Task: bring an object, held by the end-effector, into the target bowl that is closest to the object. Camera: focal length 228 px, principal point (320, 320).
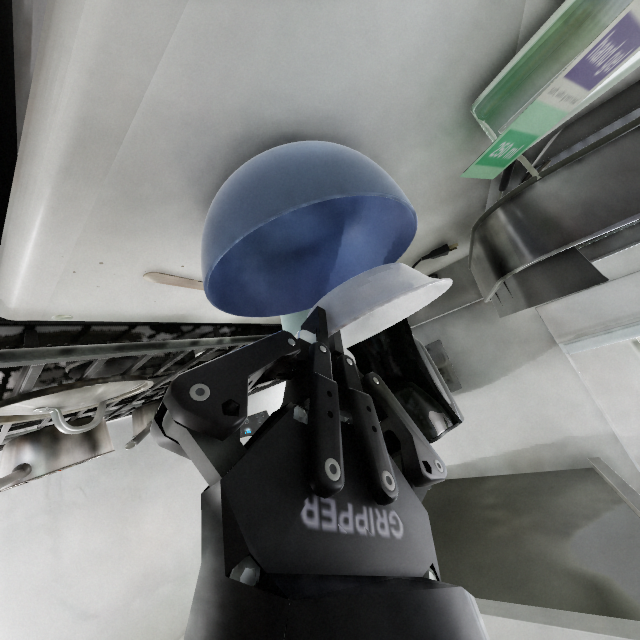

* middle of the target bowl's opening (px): (315, 275)
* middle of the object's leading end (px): (355, 295)
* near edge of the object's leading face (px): (351, 275)
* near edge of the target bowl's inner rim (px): (279, 213)
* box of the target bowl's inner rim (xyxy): [207, 193, 413, 316]
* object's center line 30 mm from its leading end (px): (371, 324)
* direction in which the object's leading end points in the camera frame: [-0.43, -0.87, 0.25]
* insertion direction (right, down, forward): [-0.34, -0.91, 0.23]
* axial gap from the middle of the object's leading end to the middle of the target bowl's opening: 23 mm
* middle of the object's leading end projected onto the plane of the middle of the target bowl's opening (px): (345, 273)
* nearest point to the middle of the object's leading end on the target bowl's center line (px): (325, 299)
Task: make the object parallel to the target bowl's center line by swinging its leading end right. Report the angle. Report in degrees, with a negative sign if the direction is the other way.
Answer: 6
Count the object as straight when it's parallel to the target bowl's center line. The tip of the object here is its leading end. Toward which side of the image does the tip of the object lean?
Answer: Left
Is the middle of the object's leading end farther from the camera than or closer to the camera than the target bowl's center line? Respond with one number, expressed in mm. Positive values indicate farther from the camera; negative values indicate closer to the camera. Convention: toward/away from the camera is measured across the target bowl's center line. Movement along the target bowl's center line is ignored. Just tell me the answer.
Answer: 21
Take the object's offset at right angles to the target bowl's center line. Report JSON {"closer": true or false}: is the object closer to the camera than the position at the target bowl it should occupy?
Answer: {"closer": false}
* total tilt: 6°
